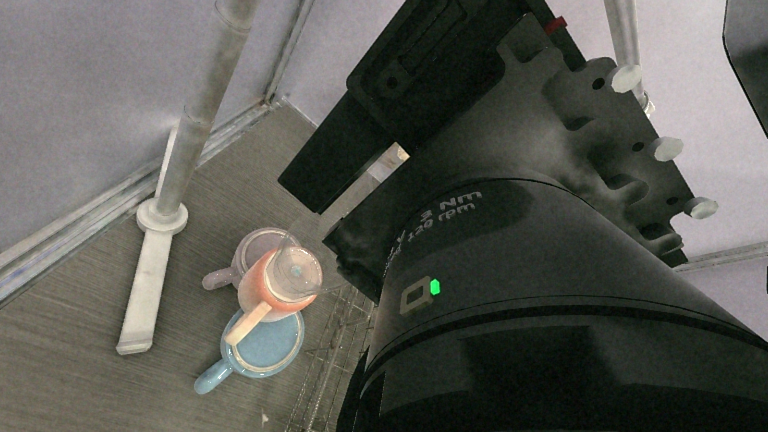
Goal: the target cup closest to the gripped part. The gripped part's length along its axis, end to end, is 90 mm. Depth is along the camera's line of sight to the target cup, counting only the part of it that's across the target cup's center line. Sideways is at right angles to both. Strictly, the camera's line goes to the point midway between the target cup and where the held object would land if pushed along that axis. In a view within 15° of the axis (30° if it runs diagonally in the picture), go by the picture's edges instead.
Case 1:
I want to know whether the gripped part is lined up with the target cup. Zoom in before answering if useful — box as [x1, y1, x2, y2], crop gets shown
[250, 170, 420, 340]
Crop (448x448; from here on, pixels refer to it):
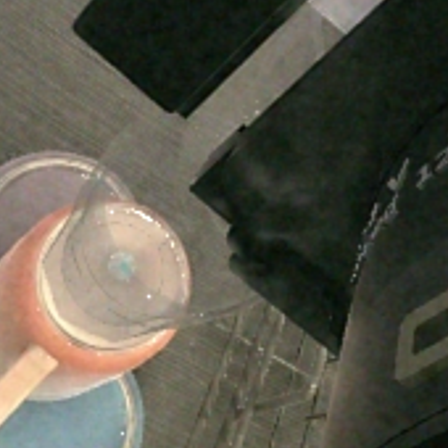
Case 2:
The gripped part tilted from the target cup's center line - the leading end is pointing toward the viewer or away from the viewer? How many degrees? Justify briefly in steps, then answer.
If it were straight, the gripped part would be seen about 38° from end-on
It's seen about 37° from end-on
Its tail end leans 38 - 37 = 1° toward the viewer, so its leading end points away from the viewer
Answer: 1° away
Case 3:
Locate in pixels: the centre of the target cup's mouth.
(205, 205)
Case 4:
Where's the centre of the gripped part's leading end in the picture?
(261, 192)
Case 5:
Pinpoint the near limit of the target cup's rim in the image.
(123, 260)
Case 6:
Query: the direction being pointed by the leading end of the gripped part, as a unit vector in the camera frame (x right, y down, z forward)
[-0.62, 0.39, 0.68]
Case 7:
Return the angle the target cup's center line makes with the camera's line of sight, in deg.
34
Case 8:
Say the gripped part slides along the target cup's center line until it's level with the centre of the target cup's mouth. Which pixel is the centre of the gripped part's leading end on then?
(216, 222)
